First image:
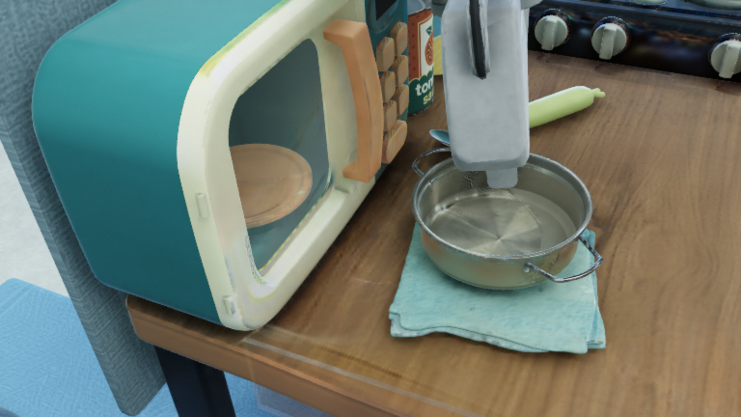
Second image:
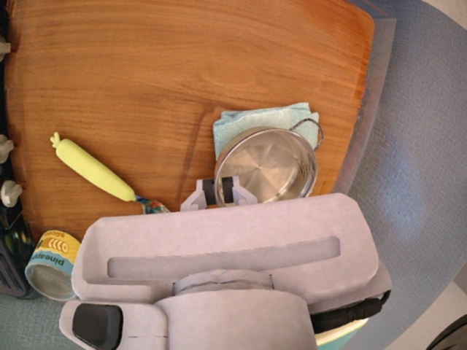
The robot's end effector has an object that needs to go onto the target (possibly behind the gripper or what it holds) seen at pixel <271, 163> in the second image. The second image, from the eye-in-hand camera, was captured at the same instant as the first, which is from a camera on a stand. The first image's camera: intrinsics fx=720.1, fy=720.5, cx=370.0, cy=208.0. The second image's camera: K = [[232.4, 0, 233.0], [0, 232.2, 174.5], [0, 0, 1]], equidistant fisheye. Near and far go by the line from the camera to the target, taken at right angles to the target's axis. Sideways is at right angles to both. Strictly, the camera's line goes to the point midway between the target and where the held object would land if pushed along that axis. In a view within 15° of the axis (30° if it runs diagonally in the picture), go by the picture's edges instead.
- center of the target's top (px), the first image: (496, 265)
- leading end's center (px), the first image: (498, 239)
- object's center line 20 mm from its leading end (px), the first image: (499, 212)
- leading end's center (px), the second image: (258, 168)
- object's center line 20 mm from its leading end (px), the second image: (265, 177)
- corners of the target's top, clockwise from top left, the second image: (214, 116), (319, 109), (310, 197), (222, 215)
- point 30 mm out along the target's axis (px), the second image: (283, 175)
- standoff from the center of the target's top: 5 mm
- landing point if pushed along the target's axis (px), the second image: (256, 166)
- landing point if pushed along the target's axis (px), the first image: (497, 246)
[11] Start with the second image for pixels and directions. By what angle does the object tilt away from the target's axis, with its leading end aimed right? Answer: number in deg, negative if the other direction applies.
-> +1.1
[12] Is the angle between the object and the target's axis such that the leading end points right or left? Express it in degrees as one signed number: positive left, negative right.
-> -1.1
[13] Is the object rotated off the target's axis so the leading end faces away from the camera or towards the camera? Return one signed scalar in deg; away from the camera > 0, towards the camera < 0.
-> -0.9
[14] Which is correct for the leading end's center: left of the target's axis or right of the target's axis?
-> left
